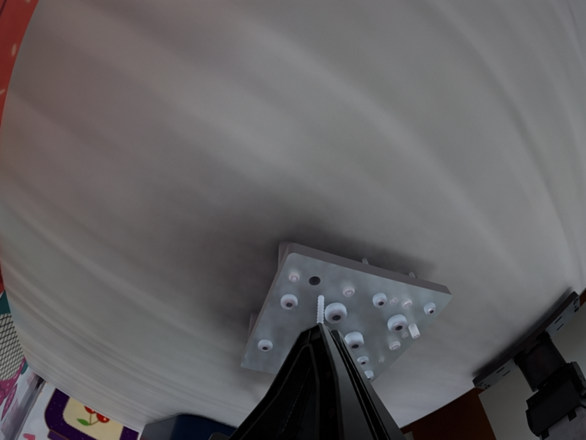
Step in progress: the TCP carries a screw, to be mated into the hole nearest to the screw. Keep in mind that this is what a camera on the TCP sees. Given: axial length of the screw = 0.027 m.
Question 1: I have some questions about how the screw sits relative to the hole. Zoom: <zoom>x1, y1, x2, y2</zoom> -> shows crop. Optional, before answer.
<zoom>270, 250, 370, 350</zoom>
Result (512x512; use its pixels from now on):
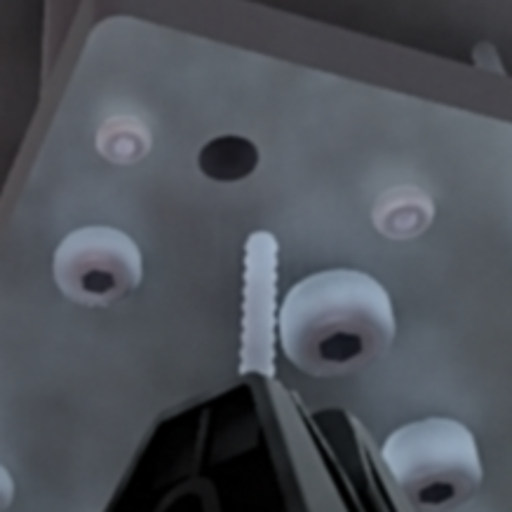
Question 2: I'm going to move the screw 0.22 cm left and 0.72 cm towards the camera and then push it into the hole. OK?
No. Swing the screw's rear end 7° right and 4° towards the camera, pivoting on its leading end. Then make that move, and slide it straight in.
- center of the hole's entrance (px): [228, 158]
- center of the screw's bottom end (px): [261, 240]
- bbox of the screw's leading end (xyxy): [245, 229, 277, 250]
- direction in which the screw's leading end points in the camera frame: [0.10, -0.55, 0.83]
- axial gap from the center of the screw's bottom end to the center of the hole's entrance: 0.52 cm
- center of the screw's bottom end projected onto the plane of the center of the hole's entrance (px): [256, 206]
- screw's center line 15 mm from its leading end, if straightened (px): [277, 349]
